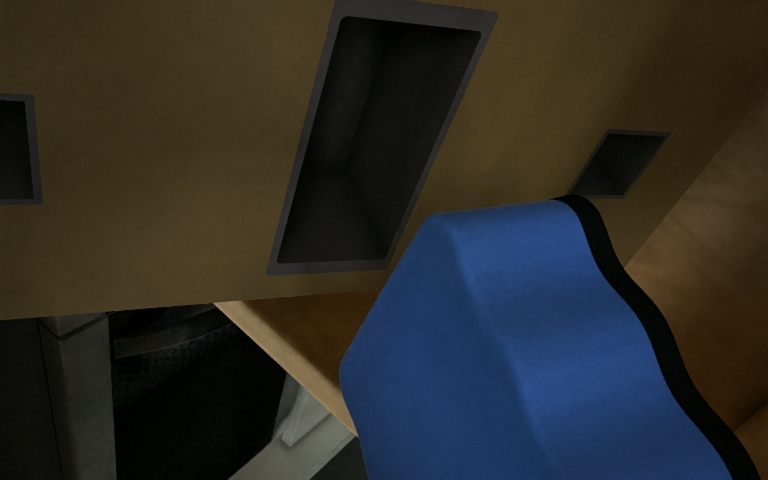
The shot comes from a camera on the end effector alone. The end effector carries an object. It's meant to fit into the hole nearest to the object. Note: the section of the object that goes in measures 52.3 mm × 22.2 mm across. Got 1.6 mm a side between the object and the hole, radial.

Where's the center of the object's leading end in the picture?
(435, 287)
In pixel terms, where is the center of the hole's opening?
(368, 160)
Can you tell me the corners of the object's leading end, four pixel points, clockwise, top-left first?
(428, 200), (571, 185), (440, 340), (334, 363)
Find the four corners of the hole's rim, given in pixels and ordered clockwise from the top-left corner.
(342, 12), (483, 31), (385, 258), (275, 265)
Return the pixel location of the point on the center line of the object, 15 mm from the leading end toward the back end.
(473, 376)
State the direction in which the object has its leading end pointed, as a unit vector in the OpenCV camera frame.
[-0.33, -0.82, 0.47]
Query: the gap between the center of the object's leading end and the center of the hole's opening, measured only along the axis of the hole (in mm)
31.3
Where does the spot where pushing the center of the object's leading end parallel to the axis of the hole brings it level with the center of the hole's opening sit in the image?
(370, 161)
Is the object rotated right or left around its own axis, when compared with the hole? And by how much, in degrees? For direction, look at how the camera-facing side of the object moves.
4 degrees left
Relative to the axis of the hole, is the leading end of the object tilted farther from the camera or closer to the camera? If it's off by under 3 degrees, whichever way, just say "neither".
closer
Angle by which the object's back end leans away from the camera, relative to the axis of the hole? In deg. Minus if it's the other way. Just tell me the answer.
10
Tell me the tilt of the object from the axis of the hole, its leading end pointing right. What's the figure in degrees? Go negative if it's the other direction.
4
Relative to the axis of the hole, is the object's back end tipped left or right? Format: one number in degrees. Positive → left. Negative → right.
4
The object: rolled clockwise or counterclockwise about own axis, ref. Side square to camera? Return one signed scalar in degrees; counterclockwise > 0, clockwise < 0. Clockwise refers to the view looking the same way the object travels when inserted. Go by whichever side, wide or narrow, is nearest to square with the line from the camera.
-32
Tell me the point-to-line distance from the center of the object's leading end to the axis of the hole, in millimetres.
0.6
